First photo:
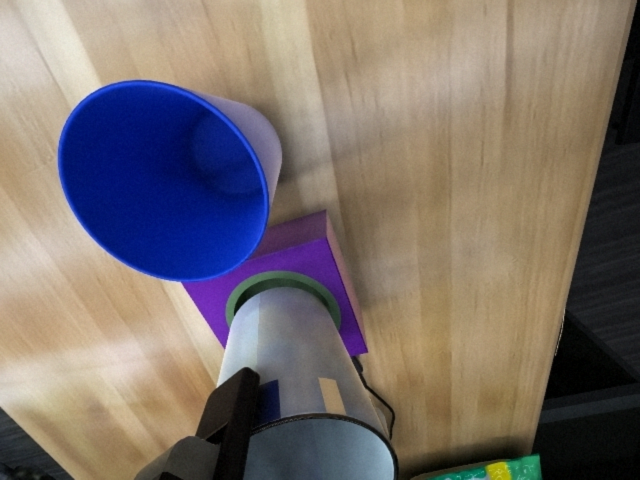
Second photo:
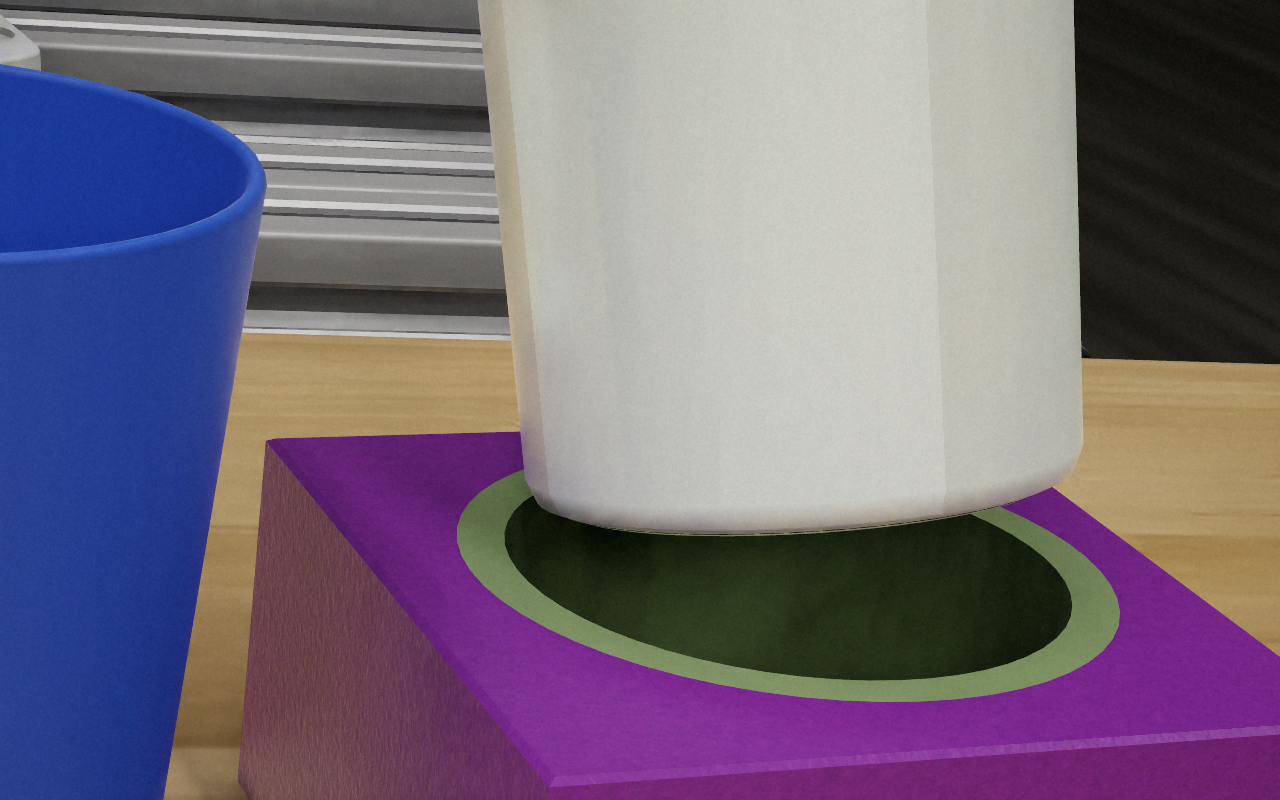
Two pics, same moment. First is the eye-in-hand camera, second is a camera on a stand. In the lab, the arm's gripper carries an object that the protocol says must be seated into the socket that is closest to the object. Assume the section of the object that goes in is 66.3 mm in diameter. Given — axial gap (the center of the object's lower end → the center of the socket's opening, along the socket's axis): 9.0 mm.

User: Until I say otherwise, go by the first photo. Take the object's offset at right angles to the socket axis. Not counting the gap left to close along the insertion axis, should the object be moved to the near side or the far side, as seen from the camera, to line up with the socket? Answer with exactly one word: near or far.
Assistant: near
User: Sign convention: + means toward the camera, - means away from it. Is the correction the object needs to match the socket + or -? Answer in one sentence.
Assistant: The correction is +.
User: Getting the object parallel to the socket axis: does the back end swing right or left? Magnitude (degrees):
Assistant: 10° left
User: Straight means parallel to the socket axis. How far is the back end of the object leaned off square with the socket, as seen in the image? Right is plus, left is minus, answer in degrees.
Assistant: 10°
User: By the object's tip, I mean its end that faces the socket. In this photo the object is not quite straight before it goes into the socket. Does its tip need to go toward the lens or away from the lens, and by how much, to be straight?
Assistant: Toward the lens, 12°
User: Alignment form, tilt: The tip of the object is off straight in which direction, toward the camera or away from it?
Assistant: The tip is off straight by 12° away from the camera.
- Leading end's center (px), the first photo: [282, 330]
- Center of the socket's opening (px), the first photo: [283, 319]
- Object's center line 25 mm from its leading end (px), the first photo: [285, 355]
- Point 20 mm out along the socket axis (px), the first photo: [279, 341]
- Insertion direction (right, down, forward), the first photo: [0.02, -0.44, 0.90]
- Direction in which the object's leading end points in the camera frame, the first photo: [-0.18, -0.28, 0.94]
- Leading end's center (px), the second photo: [804, 490]
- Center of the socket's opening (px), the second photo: [788, 563]
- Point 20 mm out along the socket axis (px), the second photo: [810, 403]
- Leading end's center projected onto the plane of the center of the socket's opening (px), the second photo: [794, 562]
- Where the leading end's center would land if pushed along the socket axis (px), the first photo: [284, 320]
